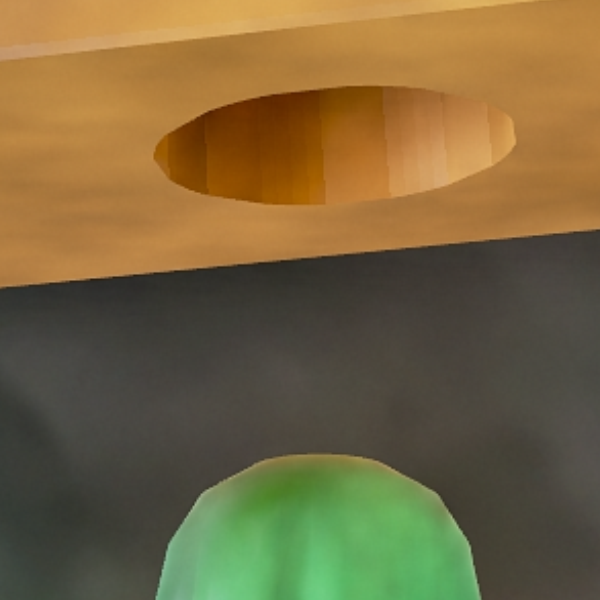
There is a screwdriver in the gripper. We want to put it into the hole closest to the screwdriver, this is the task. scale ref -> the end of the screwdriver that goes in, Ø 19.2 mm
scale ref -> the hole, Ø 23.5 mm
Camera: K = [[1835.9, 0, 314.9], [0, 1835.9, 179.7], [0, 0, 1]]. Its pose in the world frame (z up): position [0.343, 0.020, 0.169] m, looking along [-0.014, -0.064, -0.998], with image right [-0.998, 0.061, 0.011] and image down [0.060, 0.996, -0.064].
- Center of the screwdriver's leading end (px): (319, 463)
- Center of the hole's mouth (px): (335, 151)
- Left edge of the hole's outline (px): (154, 162)
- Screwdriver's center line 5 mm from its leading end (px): (319, 546)
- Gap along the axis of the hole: 21.0 mm
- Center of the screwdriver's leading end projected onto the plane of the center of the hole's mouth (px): (298, 134)
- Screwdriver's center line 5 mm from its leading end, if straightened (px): (324, 547)

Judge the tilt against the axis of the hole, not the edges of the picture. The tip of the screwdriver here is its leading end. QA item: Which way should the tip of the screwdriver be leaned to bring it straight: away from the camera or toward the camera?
The tip should be leaned 4.2° toward the camera.

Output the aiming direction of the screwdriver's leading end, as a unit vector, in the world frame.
[-0.06, -0.95, -0.31]

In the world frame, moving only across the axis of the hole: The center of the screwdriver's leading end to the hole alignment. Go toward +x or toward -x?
-x

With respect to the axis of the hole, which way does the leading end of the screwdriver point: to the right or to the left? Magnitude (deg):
3.6° right

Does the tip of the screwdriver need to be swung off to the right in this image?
No.

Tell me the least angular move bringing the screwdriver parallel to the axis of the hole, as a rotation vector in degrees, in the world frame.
[-4, -1, 4]

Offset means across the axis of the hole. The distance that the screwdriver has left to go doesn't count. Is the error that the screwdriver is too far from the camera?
No
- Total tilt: 5.5°
